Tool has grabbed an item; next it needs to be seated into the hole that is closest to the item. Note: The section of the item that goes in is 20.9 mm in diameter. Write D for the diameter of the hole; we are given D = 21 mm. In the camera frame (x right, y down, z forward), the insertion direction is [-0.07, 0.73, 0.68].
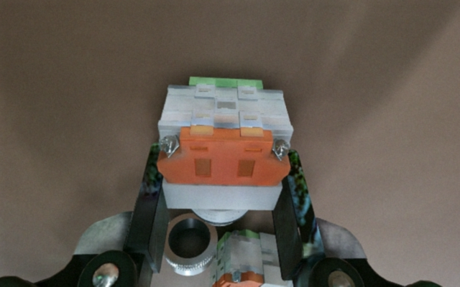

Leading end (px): (219, 204)
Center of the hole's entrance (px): (189, 237)
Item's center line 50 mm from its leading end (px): (225, 118)
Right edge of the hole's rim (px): (210, 236)
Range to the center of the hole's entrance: 13.7 cm
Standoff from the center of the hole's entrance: 27.9 mm
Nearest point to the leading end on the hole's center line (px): (186, 206)
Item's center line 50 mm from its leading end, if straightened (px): (225, 111)
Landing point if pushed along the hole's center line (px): (217, 234)
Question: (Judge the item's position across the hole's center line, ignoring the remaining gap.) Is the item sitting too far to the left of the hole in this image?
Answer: No
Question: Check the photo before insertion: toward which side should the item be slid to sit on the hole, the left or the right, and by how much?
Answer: The left, 14.2 mm
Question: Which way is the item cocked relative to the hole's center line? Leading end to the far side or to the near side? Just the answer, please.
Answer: Far side
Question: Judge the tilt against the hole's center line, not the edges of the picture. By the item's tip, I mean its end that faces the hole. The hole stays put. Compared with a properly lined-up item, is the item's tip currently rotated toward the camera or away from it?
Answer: The tip is rotated 4° away from the camera.
